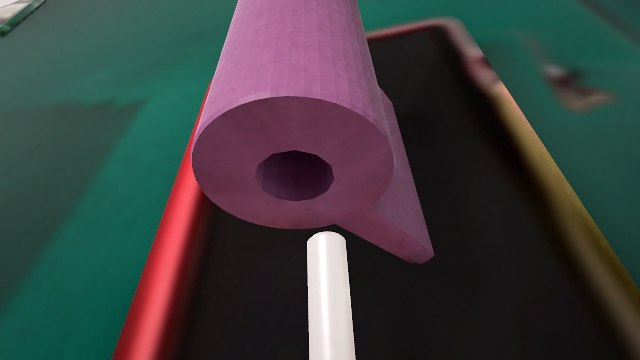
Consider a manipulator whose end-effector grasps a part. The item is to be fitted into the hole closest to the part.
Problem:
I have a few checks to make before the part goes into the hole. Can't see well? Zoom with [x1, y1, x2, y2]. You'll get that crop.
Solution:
[190, 70, 480, 360]
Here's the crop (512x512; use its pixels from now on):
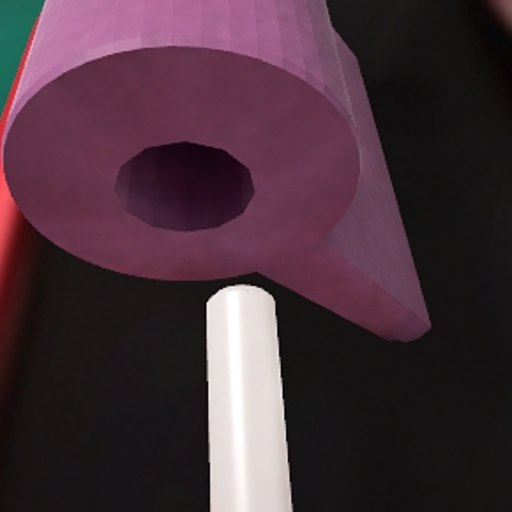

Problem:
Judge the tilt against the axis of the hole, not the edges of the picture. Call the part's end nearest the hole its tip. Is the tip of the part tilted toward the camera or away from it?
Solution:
toward

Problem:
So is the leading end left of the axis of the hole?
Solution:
No

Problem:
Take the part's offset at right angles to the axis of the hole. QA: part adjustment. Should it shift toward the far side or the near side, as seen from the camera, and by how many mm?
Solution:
Near side, 7.3 mm

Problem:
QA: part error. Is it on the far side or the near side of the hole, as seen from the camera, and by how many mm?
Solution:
Far side, 7.3 mm

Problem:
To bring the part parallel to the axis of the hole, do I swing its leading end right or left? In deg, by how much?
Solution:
Right, 1°
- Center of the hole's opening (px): x=185, y=191
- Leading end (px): x=240, y=293
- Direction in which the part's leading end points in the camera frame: [-0.04, -0.86, 0.50]
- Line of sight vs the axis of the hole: 50°
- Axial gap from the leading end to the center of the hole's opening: 3.2 mm
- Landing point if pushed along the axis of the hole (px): x=238, y=255
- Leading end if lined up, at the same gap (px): x=184, y=232
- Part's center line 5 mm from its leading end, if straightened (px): x=243, y=362
